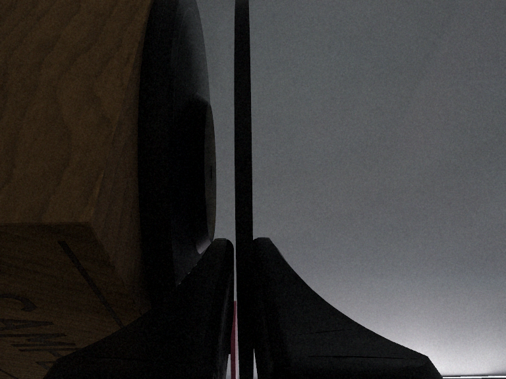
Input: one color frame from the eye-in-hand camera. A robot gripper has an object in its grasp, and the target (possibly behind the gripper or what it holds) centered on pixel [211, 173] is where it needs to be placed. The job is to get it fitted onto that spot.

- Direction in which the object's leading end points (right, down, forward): [-1.00, 0.01, -0.02]
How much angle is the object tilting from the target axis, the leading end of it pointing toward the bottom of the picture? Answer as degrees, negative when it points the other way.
0
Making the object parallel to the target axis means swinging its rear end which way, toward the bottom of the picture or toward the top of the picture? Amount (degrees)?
0°
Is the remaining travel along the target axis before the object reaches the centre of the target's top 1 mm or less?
No
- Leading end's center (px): [240, 191]
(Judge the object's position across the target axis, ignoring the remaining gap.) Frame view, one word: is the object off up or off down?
down
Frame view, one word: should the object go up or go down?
up
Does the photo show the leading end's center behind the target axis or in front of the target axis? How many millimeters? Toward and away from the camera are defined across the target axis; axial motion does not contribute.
Can't tell exactly from this view: probably between 31.0 mm in front and 9.0 mm in front. A closer look or another angle would help.
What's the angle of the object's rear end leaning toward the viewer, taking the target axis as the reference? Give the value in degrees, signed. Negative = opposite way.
0
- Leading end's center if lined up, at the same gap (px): [240, 173]
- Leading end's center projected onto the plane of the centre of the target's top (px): [208, 192]
